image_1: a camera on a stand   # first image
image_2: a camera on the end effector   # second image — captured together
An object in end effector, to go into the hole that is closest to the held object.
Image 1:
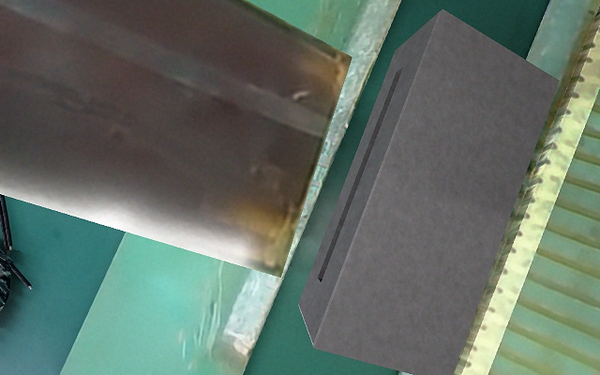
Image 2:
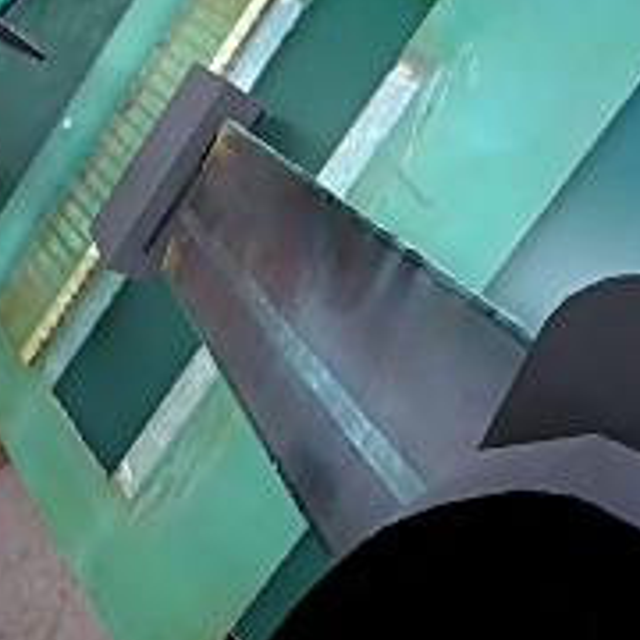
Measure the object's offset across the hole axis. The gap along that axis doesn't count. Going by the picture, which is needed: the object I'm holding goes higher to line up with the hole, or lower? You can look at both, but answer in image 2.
lower
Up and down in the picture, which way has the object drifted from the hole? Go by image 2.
Up
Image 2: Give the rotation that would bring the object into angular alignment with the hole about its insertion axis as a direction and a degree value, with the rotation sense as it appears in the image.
clockwise 10 deg
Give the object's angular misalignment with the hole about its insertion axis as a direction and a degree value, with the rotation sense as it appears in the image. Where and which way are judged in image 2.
anticlockwise 10 deg
